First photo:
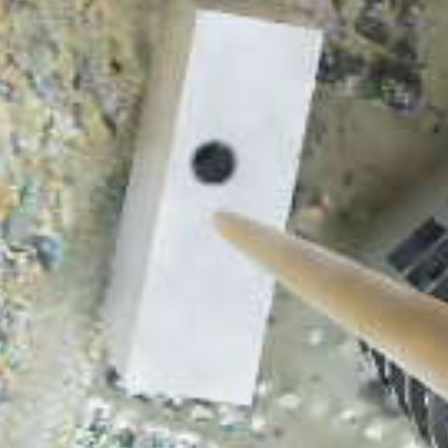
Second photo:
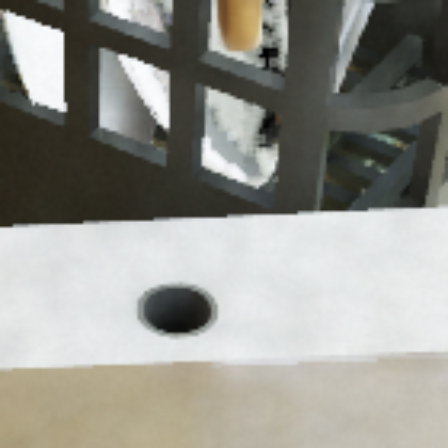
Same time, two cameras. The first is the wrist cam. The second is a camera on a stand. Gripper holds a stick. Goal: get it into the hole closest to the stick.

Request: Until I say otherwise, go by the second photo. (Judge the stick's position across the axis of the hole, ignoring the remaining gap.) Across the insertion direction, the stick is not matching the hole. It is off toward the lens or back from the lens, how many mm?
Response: Toward the lens, 1.6 mm.

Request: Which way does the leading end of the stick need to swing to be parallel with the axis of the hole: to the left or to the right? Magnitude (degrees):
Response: left, 5°
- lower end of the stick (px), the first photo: [222, 220]
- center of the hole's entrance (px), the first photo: [213, 163]
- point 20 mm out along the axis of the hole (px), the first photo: [233, 186]
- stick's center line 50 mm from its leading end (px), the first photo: [300, 267]
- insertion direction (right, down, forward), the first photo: [-0.21, -0.08, 0.98]
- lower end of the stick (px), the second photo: [240, 40]
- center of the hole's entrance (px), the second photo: [177, 310]
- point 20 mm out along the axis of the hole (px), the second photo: [186, 117]
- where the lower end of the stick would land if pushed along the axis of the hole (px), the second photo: [221, 324]
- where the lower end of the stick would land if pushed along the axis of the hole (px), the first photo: [195, 185]

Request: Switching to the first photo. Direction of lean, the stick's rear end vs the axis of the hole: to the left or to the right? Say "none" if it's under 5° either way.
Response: none

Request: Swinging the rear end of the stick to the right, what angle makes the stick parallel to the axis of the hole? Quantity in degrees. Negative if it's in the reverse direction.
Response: -2
